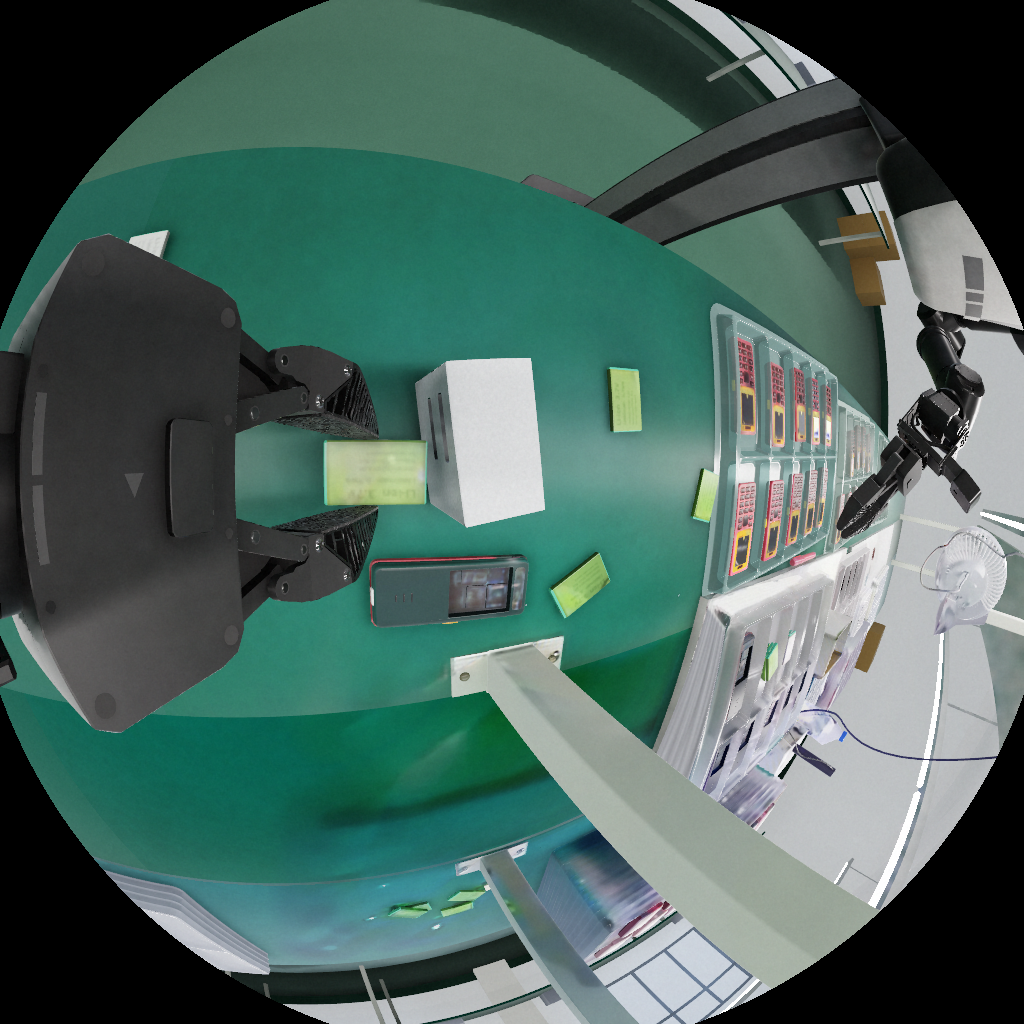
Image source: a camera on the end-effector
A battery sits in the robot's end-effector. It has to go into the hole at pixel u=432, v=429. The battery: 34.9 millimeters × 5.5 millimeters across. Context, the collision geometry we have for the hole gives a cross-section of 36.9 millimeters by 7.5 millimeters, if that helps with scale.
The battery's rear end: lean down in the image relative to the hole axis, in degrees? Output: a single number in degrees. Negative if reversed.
-10

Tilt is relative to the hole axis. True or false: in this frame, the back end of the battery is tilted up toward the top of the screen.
True

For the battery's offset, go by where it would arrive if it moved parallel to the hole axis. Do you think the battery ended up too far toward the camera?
Yes

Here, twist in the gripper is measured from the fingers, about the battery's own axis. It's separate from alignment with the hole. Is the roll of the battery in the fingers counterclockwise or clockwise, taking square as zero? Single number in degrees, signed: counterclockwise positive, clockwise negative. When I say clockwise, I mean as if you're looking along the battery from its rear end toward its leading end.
-5

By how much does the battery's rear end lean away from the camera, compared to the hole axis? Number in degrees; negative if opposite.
7

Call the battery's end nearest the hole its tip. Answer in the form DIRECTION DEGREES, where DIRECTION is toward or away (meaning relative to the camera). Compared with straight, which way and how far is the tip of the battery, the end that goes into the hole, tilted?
toward 7

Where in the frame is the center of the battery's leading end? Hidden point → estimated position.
(426, 472)

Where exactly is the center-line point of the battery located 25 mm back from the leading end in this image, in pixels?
(380, 472)

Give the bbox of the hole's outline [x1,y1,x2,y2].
[427, 397, 438, 460]

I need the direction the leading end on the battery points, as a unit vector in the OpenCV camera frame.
[0.95, -0.01, 0.32]

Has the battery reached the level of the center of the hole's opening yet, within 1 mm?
No

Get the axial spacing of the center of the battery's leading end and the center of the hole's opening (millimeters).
10

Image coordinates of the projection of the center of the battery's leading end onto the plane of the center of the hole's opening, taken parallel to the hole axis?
(443, 469)
